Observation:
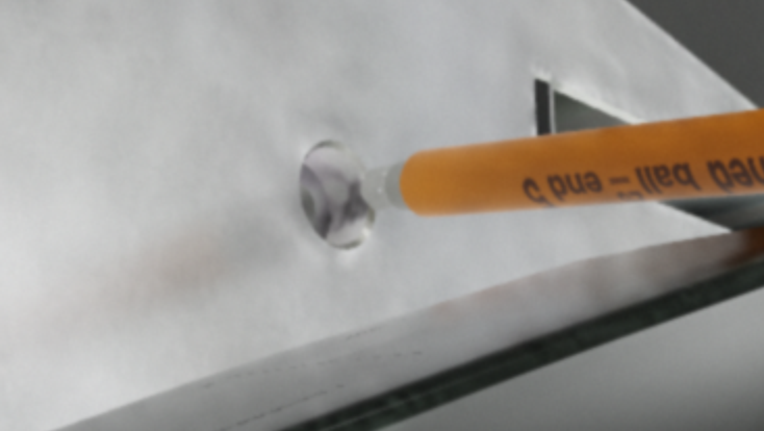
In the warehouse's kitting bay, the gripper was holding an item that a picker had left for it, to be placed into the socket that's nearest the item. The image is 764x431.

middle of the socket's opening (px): (338, 194)
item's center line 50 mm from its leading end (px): (644, 161)
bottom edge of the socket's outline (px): (352, 243)
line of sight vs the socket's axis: 51°
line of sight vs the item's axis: 31°
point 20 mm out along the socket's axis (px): (472, 154)
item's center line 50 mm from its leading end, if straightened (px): (739, 79)
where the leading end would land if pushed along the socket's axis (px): (342, 198)
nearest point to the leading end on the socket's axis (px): (371, 184)

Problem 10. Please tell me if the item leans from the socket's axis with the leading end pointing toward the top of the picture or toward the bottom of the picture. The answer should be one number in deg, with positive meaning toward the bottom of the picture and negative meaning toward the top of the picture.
-6

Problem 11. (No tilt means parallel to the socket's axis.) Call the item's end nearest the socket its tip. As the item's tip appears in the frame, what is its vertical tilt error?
Tip tilted up

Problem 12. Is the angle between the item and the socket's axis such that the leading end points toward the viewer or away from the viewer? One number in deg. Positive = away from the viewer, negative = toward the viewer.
21
